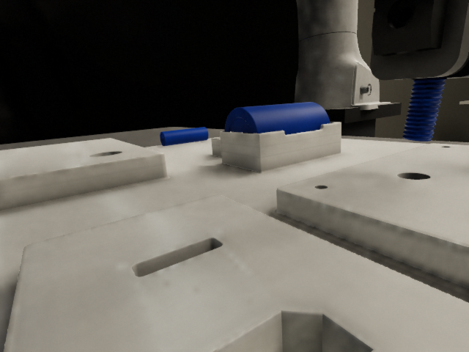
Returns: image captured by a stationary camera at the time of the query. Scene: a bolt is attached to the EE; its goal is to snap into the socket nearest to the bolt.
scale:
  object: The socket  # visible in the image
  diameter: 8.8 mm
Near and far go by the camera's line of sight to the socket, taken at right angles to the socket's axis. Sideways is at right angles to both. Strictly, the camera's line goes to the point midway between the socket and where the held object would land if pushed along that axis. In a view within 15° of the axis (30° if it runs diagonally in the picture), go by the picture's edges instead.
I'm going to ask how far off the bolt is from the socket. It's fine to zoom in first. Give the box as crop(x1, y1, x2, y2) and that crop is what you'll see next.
crop(309, 50, 469, 210)
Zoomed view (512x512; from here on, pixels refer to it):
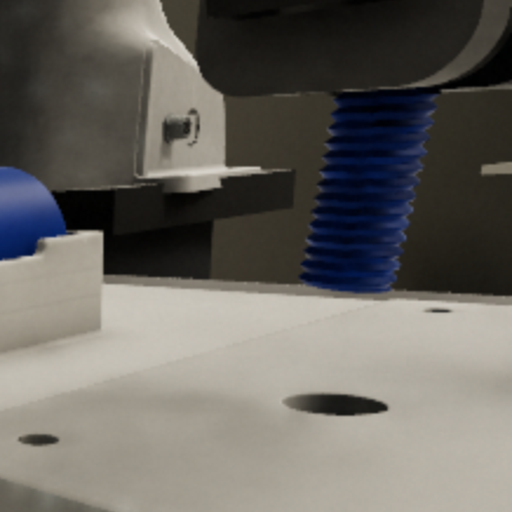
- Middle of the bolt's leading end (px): [344, 285]
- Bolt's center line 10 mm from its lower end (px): [367, 180]
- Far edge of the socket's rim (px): [334, 393]
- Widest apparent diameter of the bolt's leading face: 97 px
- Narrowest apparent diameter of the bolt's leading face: 15 px
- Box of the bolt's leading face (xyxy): [297, 276, 394, 293]
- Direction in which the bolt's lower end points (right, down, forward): [0.01, 0.94, 0.34]
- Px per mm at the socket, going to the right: 11.8
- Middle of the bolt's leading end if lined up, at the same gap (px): [344, 285]
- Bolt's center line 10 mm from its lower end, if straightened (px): [354, 179]
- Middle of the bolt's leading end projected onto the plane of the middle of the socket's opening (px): [333, 403]
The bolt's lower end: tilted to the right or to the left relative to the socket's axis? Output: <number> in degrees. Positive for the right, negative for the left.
-6
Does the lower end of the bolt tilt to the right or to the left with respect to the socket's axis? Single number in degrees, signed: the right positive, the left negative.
-6
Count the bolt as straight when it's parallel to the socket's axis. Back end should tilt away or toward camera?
away
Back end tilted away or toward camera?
toward
